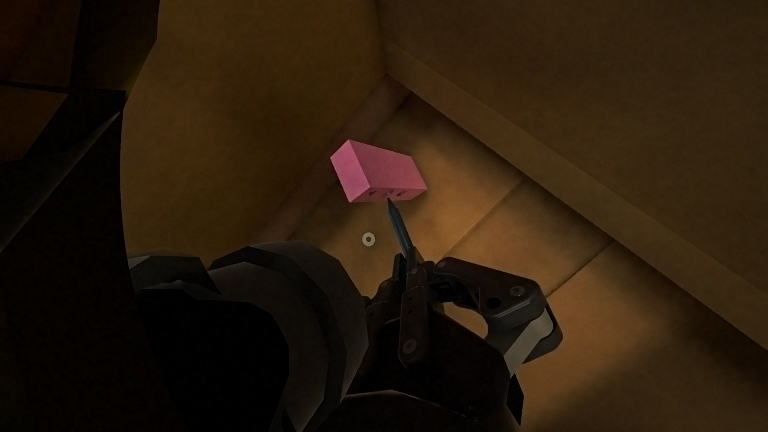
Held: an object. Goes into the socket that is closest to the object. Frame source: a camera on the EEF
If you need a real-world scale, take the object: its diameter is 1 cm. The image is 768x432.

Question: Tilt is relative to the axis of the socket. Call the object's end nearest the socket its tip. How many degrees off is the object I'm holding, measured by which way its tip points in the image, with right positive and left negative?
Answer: 3°
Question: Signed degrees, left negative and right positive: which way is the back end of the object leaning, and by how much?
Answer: -3°
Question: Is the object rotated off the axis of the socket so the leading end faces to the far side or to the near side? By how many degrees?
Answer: 13° to the far side
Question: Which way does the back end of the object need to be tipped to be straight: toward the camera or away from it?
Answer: The back end needs to be tipped away from the camera.
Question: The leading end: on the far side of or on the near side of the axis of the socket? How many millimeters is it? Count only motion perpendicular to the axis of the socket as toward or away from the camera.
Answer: Hard to tell from this view: somewhere between 8 mm to the near side and 7 mm to the far side. I'd look again from closer, or from another side.
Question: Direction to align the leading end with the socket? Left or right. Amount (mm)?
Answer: 2 mm right
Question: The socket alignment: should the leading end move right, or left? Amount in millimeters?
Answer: 2 mm right
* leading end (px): (388, 197)
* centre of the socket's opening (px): (387, 193)
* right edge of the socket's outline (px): (393, 190)
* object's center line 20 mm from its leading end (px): (395, 216)
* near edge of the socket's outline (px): (387, 191)
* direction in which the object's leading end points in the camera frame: [-0.32, -0.85, 0.41]
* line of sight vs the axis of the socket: 74°
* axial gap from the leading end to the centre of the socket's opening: 5 mm
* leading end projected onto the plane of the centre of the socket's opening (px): (385, 193)
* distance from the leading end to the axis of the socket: 4 mm
